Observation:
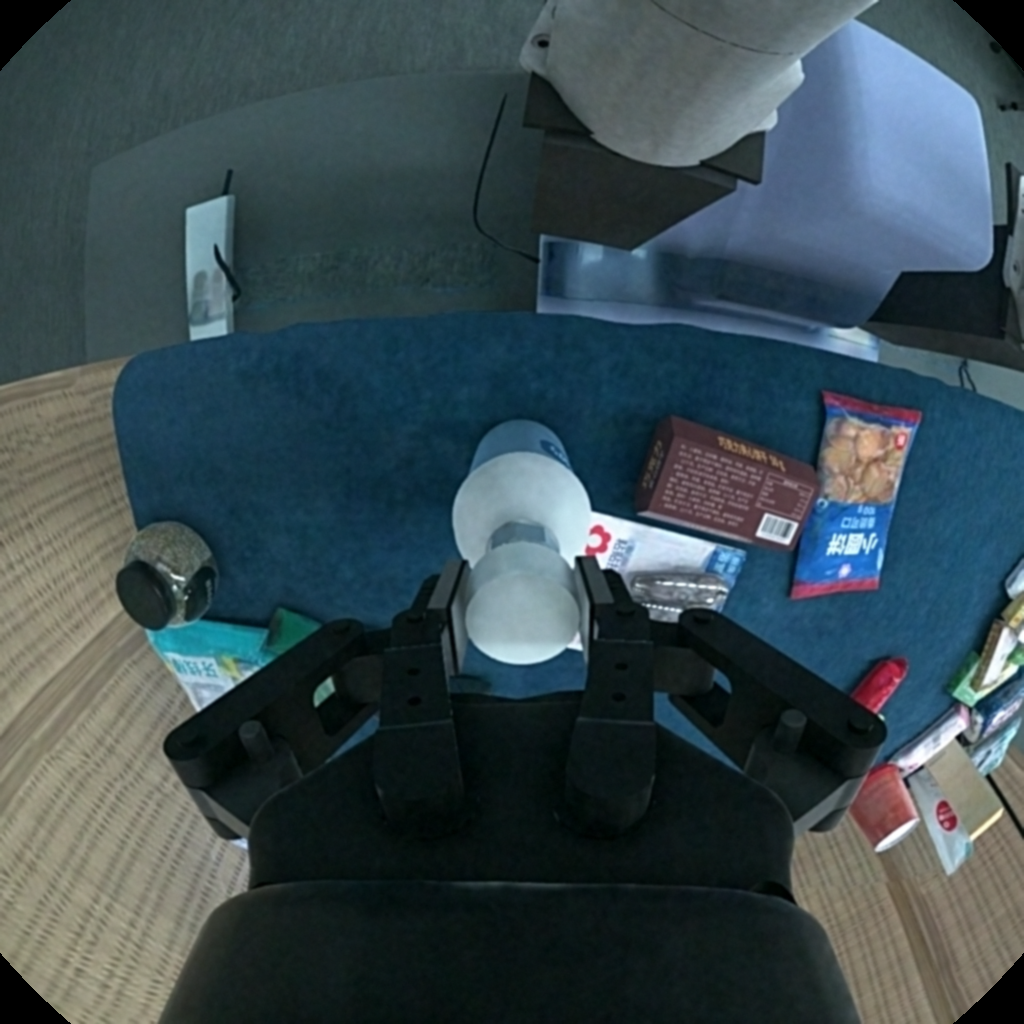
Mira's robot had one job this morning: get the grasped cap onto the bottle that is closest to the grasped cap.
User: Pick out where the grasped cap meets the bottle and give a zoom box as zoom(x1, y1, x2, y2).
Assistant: zoom(430, 460, 710, 740)
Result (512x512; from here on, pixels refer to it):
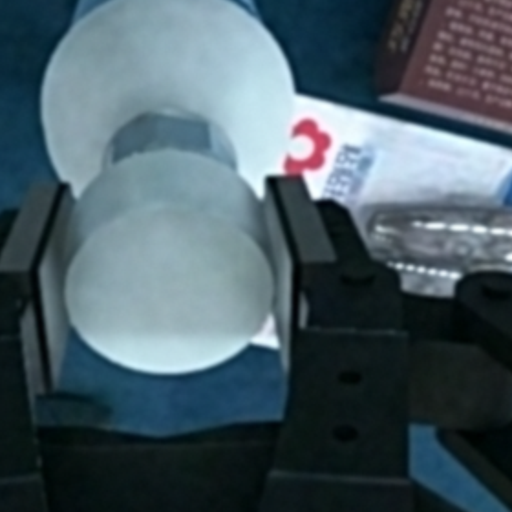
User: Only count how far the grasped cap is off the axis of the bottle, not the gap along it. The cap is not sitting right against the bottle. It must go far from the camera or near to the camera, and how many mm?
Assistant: Far from the camera, by 10.0 mm.
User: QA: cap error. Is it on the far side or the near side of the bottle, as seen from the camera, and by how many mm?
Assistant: Near side, 10.0 mm
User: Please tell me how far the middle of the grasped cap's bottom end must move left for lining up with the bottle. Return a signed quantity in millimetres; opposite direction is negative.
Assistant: -0.5
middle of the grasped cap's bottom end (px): x=168, y=238
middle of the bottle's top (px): x=169, y=202
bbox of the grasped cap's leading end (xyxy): [68, 150, 268, 316]
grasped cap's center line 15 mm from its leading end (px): x=169, y=288
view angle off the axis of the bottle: 30°
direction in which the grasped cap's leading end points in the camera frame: [0.00, -0.41, 0.91]
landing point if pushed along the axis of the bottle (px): x=166, y=161
